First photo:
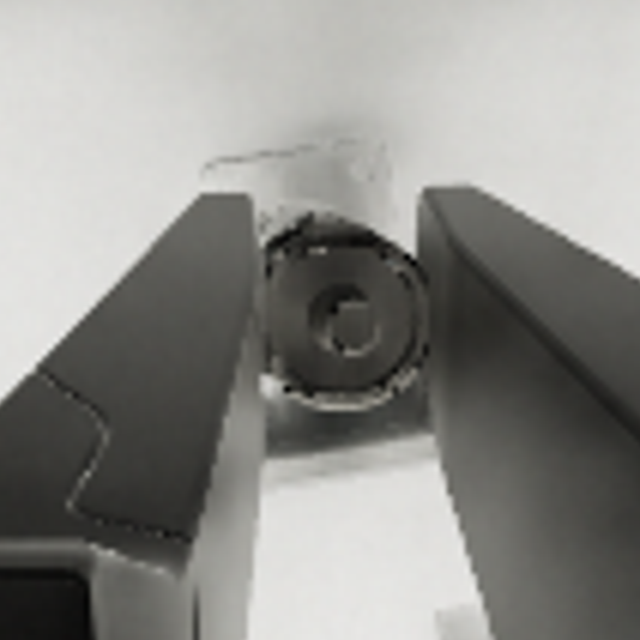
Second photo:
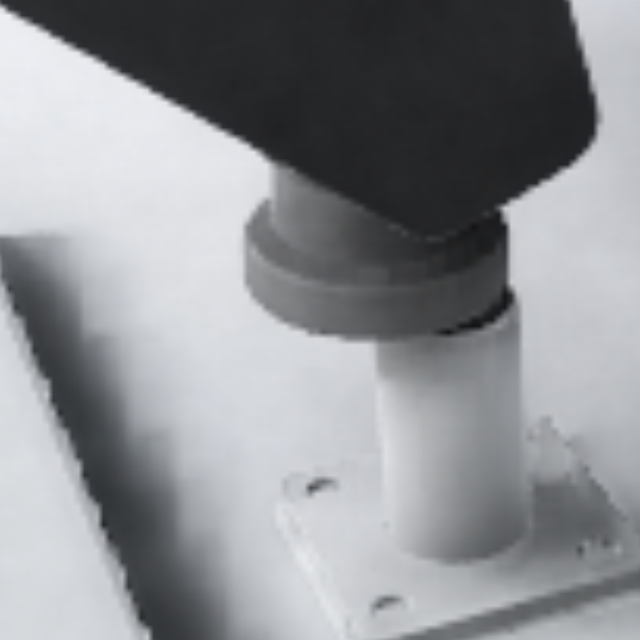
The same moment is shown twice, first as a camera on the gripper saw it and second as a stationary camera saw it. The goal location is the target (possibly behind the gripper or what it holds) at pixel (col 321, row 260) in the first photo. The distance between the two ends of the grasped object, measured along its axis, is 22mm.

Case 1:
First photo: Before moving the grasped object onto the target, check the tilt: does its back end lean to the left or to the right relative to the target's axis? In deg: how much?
Left, 1°
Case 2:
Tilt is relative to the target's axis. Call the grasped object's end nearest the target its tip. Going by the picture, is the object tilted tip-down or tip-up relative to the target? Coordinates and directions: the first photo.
tip-down
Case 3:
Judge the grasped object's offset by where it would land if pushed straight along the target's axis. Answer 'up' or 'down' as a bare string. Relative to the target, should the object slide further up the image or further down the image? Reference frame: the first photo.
up
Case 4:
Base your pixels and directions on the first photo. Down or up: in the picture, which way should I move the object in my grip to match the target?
up
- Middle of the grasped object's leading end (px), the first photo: (325, 306)
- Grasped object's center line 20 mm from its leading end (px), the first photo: (350, 325)
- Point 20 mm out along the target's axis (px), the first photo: (347, 287)
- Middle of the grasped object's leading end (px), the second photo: (376, 278)
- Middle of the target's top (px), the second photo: (443, 299)
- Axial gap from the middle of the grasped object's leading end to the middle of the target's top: 2 mm
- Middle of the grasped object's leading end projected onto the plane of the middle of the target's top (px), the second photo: (379, 311)
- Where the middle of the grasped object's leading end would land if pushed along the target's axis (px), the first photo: (323, 303)
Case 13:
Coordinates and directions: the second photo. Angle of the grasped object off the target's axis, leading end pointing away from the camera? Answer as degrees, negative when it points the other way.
-1
